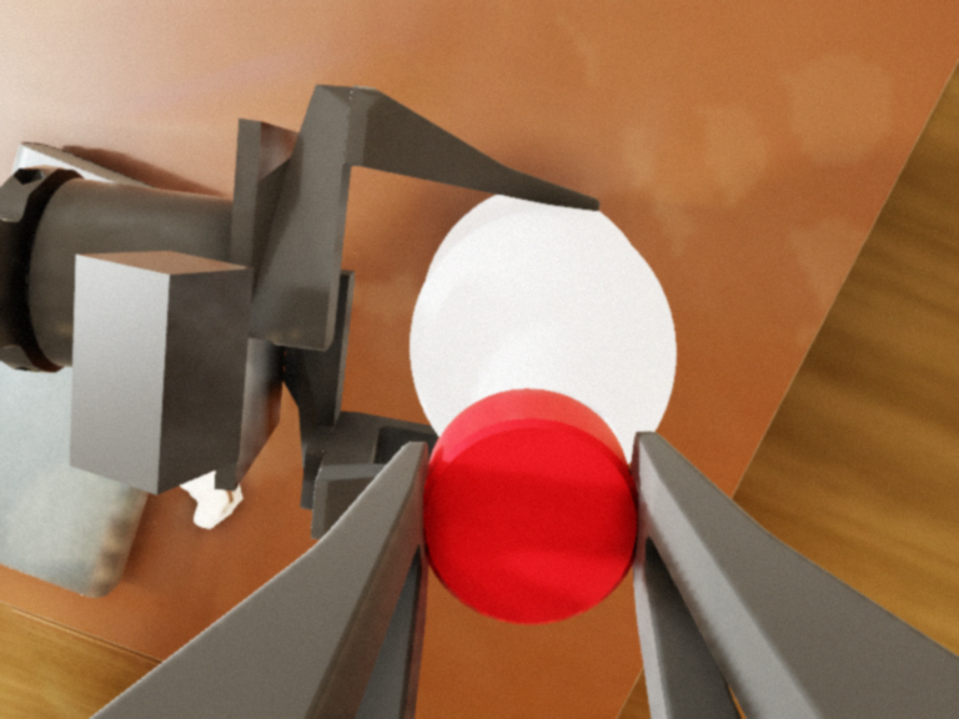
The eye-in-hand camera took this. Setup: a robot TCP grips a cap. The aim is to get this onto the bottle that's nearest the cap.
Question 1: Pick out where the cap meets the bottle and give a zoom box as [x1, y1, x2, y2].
[340, 250, 750, 660]
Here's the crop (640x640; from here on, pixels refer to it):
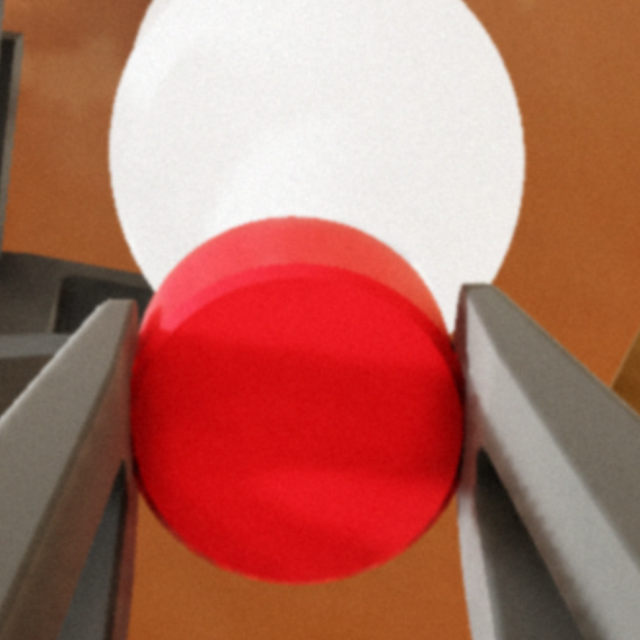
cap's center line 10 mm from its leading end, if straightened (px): (294, 406)
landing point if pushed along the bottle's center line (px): (290, 312)
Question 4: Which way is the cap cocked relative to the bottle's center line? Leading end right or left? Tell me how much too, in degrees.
1 degree left
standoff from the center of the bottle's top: 16 mm
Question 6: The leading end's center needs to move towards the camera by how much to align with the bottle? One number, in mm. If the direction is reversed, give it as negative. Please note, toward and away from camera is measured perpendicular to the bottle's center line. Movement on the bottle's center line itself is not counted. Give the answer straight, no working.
-2
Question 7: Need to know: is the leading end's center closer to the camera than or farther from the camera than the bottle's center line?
closer
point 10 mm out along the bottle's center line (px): (345, 357)
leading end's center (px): (292, 366)
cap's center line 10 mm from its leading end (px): (295, 408)
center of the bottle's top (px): (340, 324)
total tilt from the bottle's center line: 1 degree
